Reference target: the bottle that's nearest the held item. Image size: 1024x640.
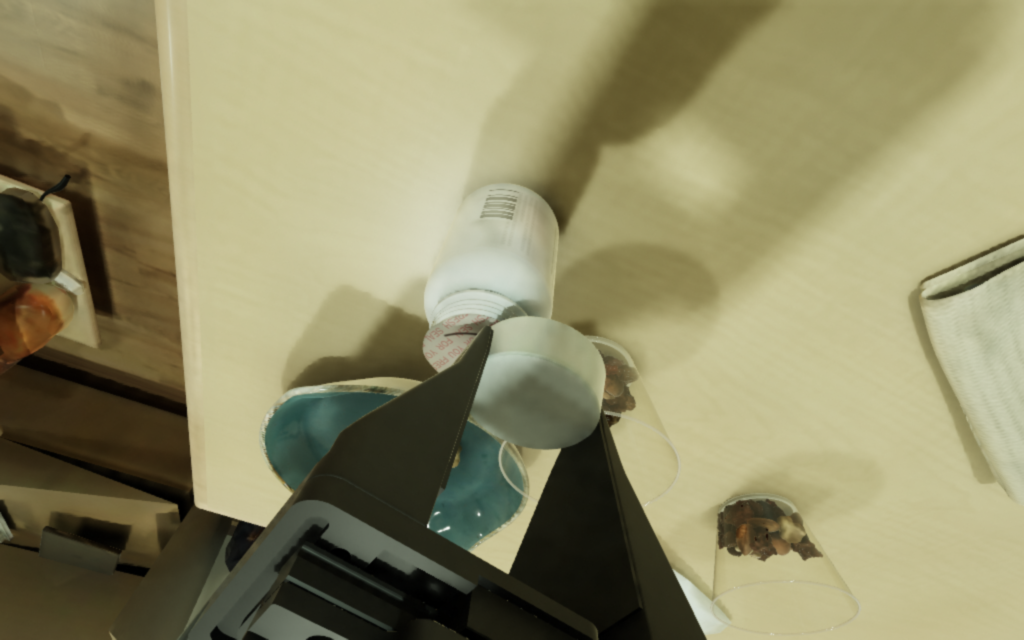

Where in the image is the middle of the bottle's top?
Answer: [475, 356]
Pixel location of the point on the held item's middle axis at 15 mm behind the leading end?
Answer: [529, 401]
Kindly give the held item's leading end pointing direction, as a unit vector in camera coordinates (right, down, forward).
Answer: [0.24, -0.62, 0.75]
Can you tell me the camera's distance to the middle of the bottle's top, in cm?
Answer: 17.2 cm
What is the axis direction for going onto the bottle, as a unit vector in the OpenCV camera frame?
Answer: [0.12, -0.65, 0.75]
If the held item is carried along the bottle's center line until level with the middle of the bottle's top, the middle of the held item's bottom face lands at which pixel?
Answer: [540, 356]
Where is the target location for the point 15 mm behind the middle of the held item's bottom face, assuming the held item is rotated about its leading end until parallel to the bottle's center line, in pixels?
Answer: [535, 402]
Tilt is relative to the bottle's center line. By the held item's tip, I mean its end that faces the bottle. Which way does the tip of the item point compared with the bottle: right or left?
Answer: Right
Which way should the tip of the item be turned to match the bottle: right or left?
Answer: Left
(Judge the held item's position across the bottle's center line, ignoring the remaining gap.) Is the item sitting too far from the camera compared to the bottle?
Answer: No
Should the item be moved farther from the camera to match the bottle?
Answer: Yes
